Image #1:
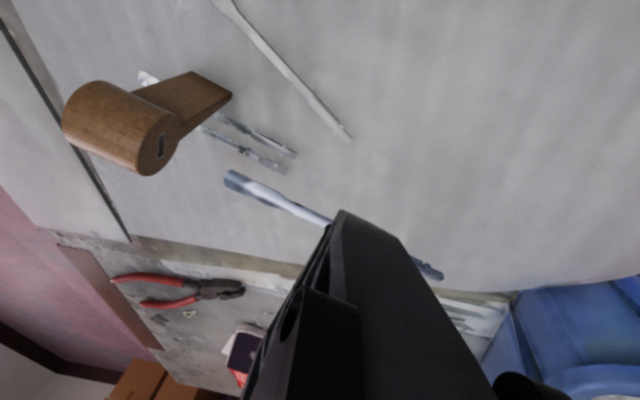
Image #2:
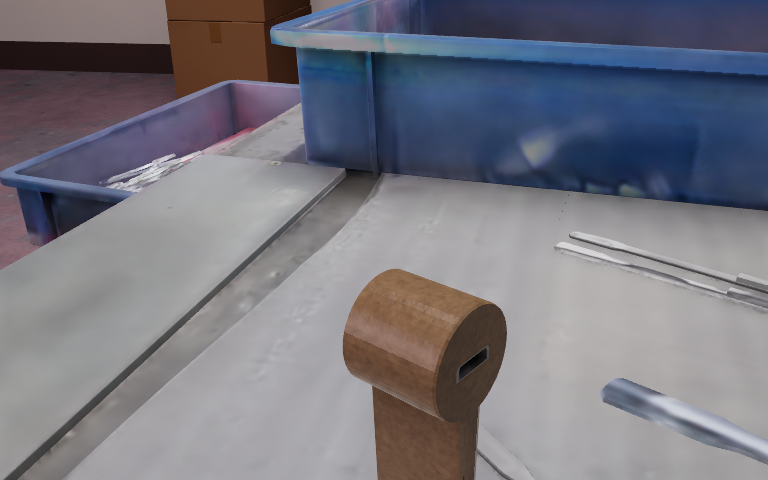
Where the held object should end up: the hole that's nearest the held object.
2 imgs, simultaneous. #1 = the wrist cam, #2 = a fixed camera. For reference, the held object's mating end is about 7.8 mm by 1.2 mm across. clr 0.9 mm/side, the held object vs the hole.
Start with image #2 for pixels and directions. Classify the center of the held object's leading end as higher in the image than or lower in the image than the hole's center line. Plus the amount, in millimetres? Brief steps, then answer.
Leading end at (605, 386), hole at (473, 363)
Gap along the axis ≈ 25.5 mm
Pushed straight in, it lands at (484, 337)
Its miss has a component of 27.9 px toward the top of the picture
Scale that way ≈ 5.15 px/mm
Offset = 27.9 / 5.15 = 5.4 mm
Final answer: Higher, 5.4 mm
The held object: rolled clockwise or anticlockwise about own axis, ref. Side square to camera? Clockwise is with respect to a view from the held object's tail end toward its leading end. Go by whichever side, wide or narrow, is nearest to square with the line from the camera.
Anticlockwise
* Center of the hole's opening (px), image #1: (161, 146)
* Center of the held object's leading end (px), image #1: (224, 176)
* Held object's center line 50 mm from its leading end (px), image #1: (347, 233)
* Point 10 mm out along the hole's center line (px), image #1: (188, 158)
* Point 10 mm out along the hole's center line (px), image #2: (517, 382)
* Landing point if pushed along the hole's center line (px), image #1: (153, 143)
